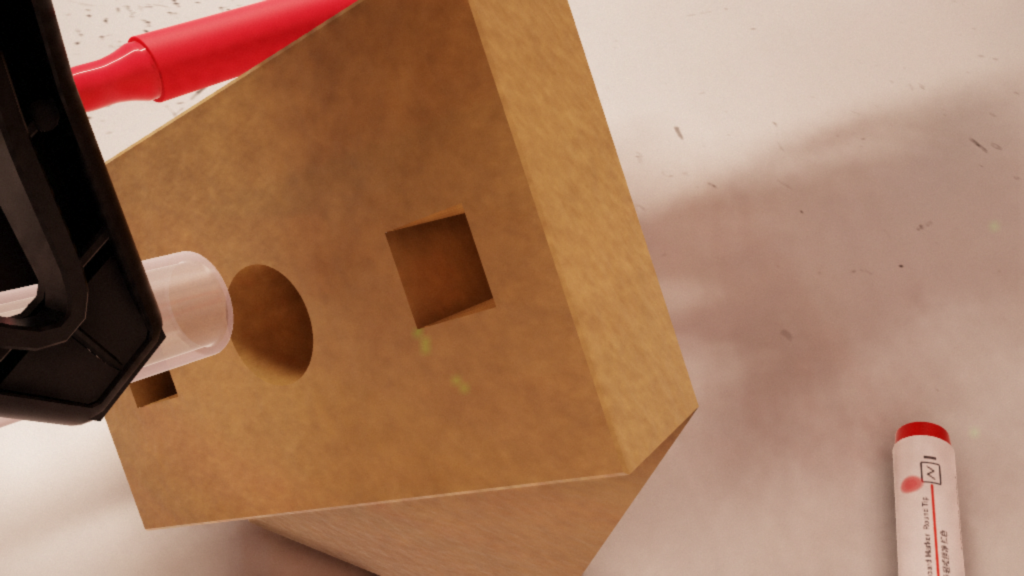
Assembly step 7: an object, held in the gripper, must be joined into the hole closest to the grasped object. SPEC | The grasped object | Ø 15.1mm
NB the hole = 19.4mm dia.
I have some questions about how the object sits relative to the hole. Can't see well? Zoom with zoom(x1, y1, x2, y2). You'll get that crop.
zoom(70, 110, 390, 430)
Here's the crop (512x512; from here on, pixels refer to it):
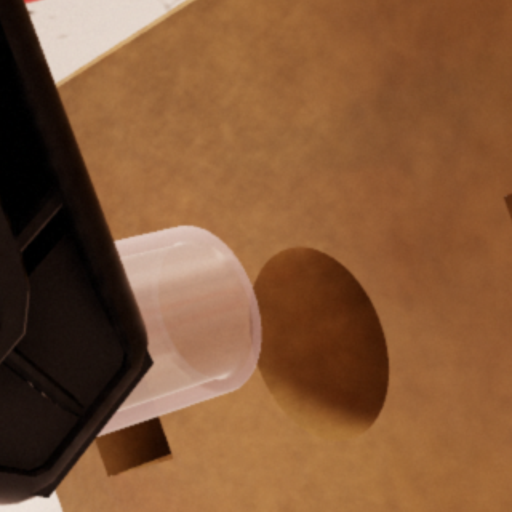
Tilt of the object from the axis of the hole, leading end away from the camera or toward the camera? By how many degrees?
0°
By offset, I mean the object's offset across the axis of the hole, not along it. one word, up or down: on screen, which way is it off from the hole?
up
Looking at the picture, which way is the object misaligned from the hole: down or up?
Up
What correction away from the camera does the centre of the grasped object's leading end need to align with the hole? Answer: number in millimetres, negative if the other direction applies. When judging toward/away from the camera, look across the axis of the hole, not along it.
2.3
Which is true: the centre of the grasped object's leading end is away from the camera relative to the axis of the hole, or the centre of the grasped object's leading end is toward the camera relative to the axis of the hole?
toward
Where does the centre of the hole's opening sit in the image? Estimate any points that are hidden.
(316, 345)
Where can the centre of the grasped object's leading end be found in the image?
(204, 309)
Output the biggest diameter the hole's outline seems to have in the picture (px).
201 px
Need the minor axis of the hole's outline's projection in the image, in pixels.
130 px
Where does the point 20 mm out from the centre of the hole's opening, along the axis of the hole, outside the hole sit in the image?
(132, 406)
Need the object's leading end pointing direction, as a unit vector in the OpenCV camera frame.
[0.53, -0.22, 0.82]
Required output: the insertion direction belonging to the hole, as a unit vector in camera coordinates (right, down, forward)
[0.53, -0.22, 0.82]
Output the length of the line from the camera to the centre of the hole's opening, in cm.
13.2 cm
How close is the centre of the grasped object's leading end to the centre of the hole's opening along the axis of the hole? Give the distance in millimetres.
12.1 mm
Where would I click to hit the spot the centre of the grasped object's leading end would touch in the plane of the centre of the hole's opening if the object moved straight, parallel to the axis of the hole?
(311, 280)
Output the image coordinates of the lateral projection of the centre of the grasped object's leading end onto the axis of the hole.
(211, 380)
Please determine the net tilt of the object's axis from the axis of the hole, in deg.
0°
